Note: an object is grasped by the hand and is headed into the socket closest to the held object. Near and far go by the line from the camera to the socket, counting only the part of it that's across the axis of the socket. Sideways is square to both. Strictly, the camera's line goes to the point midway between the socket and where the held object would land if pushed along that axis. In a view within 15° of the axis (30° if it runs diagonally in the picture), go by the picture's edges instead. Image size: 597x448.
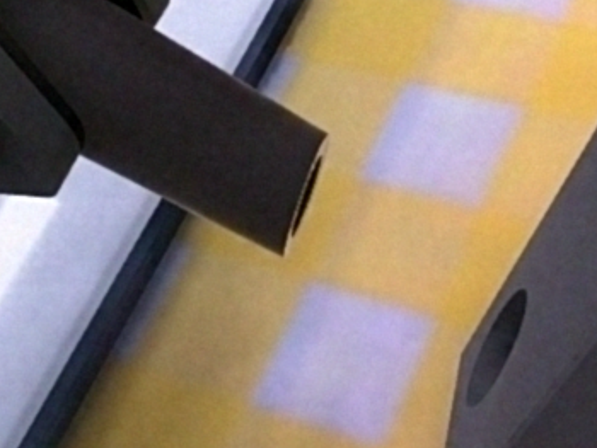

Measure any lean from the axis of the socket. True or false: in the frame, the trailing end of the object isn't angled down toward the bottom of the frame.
True
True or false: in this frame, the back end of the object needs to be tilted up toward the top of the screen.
False
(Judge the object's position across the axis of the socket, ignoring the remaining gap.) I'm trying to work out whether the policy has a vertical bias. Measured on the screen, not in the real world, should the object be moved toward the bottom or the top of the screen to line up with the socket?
Bottom
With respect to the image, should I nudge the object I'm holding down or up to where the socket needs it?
down
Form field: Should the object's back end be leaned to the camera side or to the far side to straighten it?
The back end should be leaned 5° to the far side.
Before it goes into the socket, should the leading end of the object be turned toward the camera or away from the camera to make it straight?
toward
